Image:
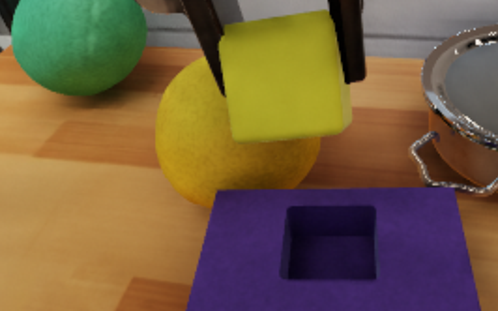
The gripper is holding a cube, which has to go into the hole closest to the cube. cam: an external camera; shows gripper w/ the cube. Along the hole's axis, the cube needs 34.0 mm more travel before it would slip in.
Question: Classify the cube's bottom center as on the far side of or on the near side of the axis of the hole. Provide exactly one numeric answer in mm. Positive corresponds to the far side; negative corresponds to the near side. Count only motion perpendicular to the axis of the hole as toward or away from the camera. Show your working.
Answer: Bottom at (297, 134), hole at (330, 240)
Gap along the axis ≈ 34.0 mm
Pushed straight in, it lands at (306, 215)
Its miss has a component of 27.0 px to the far side
Scale that way ≈ 2.32 px/mm
Offset = 27.0 / 2.32 = 11.6 mm
=> +11.6
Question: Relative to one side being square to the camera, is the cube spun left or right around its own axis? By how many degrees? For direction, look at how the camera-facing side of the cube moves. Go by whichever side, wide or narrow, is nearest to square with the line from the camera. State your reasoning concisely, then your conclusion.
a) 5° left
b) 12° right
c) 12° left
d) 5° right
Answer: Across its bottom, its midline runs from (249, 139) to (348, 129)
Square to the camera, that would run from (246, 140) to (348, 128)
So it's rolled about 12° left
=> c
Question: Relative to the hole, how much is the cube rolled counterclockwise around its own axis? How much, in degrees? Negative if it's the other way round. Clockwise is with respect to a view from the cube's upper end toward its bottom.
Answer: -4
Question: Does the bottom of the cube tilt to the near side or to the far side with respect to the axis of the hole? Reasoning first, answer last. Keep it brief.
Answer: If it were straight, the cube would be seen about 52° from end-on
It's seen about 85° from end-on
Its upper end leans 85 - 52 = 33° to the far side, so its bottom points to the near side
=> Near side
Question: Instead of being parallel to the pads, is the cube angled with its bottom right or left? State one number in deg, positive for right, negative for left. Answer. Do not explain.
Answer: 0
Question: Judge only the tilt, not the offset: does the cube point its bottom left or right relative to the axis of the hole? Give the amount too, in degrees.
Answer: Right, 2°
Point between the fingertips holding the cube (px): (293, 71)
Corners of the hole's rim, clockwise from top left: (286, 206), (375, 205), (380, 280), (278, 279)
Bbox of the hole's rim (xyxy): [278, 205, 380, 280]
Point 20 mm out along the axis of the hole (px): (327, 196)
